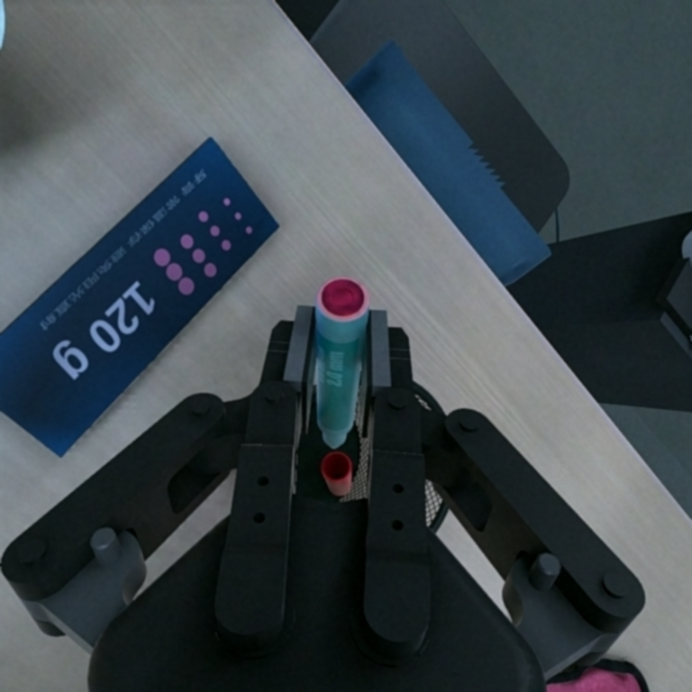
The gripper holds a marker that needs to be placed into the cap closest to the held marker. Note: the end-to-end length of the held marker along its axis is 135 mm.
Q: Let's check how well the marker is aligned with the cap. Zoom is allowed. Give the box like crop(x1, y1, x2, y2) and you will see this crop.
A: crop(280, 400, 380, 500)
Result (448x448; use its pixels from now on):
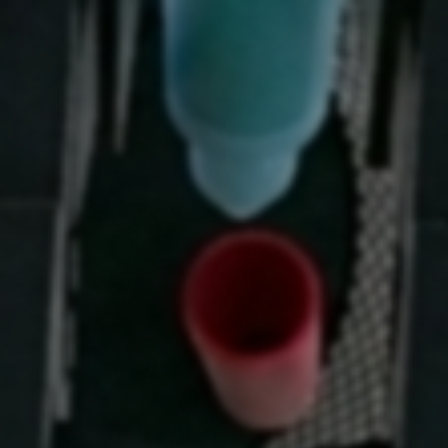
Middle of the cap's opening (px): [251, 297]
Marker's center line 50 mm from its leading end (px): [250, 33]
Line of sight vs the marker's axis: 19°
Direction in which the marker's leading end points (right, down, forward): [-0.04, 0.48, 0.88]
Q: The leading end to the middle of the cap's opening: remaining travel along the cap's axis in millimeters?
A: Unclear from nearly end-on: roughly 23 to 56 mm. A side view would settle it.
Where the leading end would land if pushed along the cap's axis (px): [253, 277]
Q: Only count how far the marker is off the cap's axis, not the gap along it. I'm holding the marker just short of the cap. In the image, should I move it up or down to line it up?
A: down
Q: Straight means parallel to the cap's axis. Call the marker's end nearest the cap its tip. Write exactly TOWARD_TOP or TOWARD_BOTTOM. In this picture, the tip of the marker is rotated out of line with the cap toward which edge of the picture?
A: TOWARD_BOTTOM
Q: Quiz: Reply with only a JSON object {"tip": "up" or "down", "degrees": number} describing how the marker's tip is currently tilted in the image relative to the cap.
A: {"tip": "down", "degrees": 2}
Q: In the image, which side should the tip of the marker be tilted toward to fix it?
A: Right
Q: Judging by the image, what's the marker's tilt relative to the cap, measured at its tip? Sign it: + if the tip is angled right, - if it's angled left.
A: -4°
